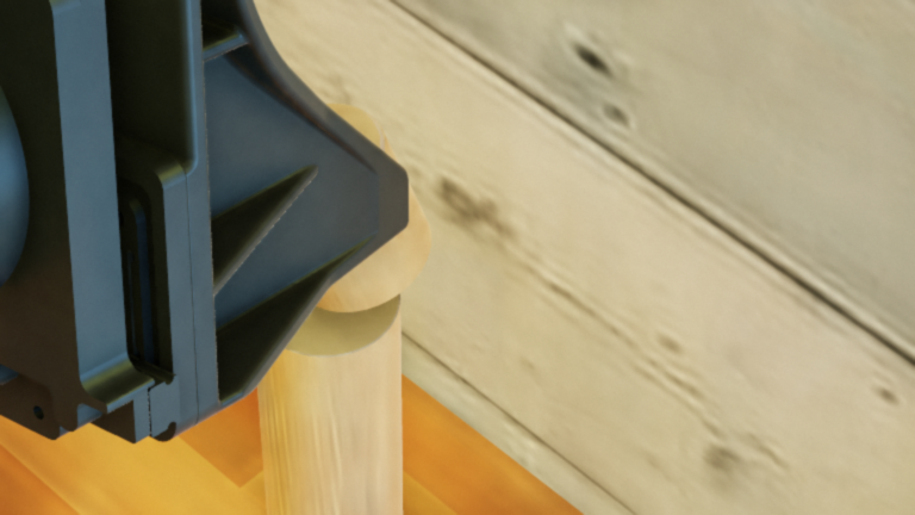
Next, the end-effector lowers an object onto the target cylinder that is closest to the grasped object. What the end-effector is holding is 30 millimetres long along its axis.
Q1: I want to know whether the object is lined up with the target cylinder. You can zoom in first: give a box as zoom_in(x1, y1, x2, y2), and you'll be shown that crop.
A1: zoom_in(110, 70, 520, 480)
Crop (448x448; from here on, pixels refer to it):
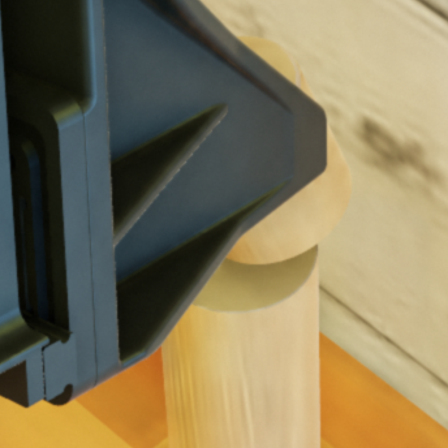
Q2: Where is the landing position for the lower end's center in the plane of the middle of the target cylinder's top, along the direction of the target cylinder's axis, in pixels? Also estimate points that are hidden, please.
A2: (276, 233)
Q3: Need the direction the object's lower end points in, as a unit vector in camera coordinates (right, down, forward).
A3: [0.29, 0.59, 0.75]
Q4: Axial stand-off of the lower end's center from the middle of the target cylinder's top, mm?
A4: 9.4 mm
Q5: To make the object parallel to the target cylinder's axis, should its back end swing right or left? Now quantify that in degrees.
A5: 17.4° right
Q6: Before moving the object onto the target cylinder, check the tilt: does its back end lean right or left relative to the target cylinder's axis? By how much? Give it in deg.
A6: 17.4° left
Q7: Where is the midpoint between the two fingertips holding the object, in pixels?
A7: (251, 109)
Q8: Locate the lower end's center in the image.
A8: (275, 199)
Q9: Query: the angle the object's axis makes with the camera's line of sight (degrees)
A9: 42.4
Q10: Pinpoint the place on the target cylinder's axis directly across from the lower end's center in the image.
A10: (234, 215)
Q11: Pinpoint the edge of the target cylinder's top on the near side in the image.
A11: (238, 313)
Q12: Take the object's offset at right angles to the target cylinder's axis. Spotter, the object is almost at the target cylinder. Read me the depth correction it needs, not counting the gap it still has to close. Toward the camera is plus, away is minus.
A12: +3.5 mm
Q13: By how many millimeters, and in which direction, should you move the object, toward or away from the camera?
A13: 3.5 mm toward the camera
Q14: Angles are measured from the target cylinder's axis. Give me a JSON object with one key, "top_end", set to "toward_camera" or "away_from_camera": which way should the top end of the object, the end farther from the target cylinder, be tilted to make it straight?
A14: {"top_end": "away_from_camera"}
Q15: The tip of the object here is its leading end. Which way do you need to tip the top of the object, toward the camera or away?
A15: away
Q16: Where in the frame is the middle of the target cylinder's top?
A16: (236, 249)
